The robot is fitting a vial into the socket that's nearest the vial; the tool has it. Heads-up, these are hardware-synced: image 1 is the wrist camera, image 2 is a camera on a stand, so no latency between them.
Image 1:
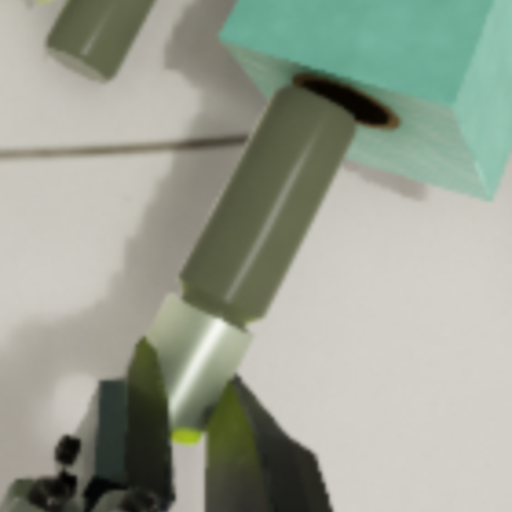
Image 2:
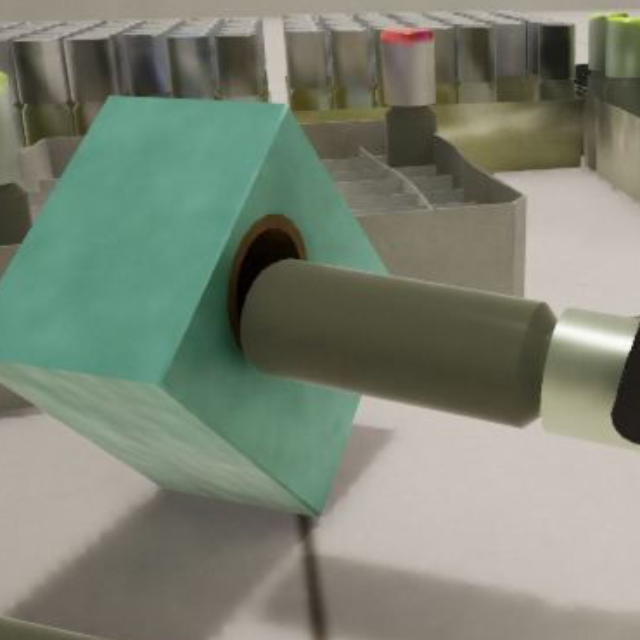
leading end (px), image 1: [318, 104]
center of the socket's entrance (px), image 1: [345, 103]
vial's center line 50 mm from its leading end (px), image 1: [213, 311]
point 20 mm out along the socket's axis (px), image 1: [307, 185]
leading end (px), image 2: [270, 315]
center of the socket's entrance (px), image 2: [270, 287]
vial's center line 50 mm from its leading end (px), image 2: [554, 368]
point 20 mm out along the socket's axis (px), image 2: [375, 298]
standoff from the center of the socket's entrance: 2.2 mm
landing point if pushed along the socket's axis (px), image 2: [258, 313]
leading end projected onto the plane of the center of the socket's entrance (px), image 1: [323, 95]
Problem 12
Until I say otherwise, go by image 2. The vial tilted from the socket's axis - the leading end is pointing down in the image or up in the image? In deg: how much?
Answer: up, 3 degrees
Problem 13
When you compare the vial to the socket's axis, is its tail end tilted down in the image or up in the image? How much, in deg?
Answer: down, 3 degrees
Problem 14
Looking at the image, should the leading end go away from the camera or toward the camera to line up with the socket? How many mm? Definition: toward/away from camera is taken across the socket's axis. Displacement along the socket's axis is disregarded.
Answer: away, 2.6 mm
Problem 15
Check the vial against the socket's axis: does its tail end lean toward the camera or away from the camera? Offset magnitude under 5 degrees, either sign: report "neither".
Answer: neither
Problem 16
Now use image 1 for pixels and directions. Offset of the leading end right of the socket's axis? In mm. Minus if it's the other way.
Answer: -5.1
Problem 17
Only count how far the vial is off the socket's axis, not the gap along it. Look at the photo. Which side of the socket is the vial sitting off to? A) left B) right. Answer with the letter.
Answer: A
